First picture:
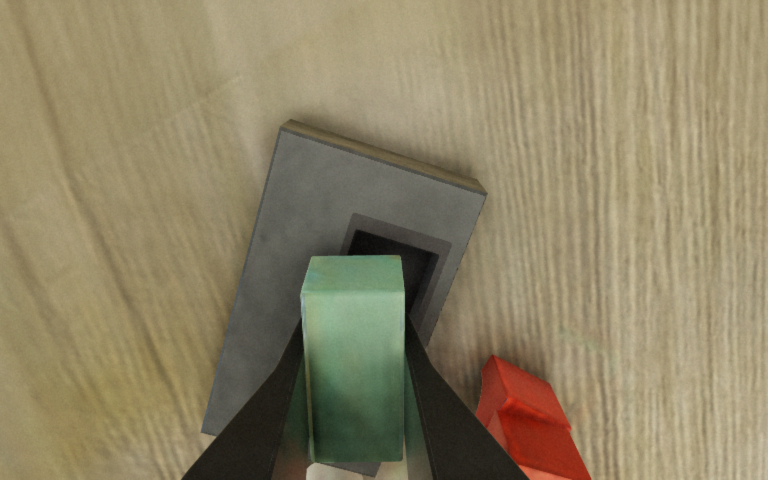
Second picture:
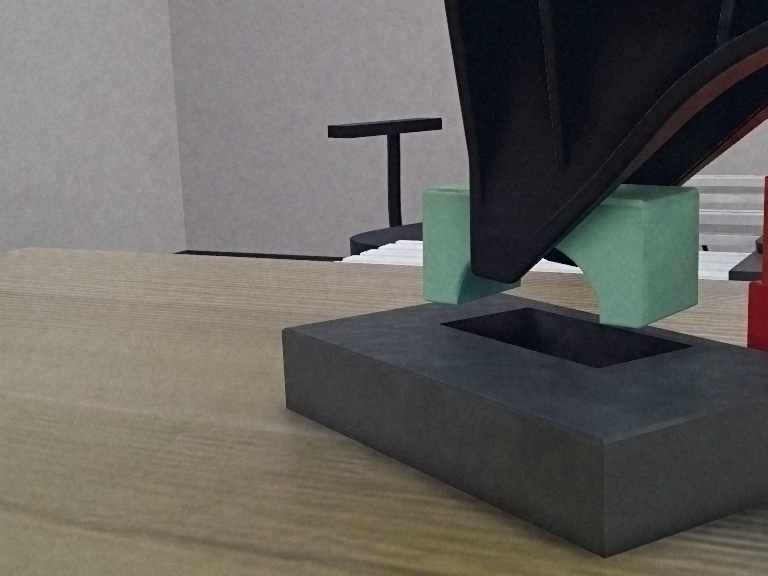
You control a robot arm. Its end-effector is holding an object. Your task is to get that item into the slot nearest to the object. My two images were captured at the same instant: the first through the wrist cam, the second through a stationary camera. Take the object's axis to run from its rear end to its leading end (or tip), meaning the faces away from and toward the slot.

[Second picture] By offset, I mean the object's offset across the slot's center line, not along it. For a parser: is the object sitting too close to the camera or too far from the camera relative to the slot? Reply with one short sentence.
It is too close to the camera.

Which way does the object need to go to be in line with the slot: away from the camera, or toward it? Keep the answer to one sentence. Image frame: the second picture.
It needs to go away from the camera.
